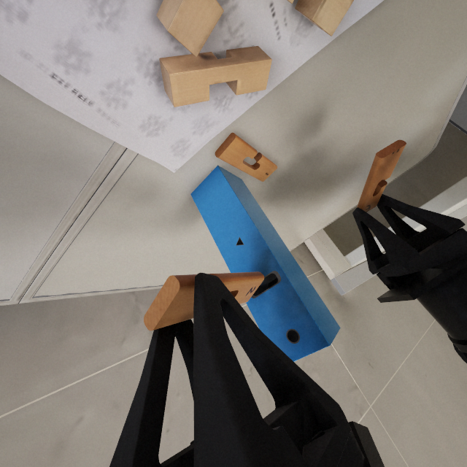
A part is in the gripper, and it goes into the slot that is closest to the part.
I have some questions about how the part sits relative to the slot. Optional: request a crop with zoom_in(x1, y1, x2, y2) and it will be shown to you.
zoom_in(150, 180, 340, 370)
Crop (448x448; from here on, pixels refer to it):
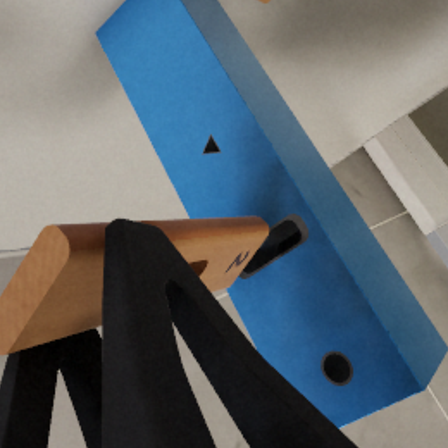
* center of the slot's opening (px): (268, 247)
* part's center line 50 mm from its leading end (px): (155, 267)
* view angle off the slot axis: 26.4°
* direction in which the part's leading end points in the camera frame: [0.50, 0.13, 0.85]
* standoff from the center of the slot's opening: 21.7 mm
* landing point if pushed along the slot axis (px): (268, 246)

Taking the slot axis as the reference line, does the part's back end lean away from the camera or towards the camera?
towards

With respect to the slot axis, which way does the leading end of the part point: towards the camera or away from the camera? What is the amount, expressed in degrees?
away, 3.5°

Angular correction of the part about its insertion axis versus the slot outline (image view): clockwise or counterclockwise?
clockwise

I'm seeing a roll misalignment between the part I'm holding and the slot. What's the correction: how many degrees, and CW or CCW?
19.3° CW

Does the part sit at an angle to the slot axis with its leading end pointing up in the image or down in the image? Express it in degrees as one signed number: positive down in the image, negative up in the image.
0.7

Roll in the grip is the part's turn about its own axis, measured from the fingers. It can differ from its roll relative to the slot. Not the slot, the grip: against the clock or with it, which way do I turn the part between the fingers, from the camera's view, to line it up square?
with
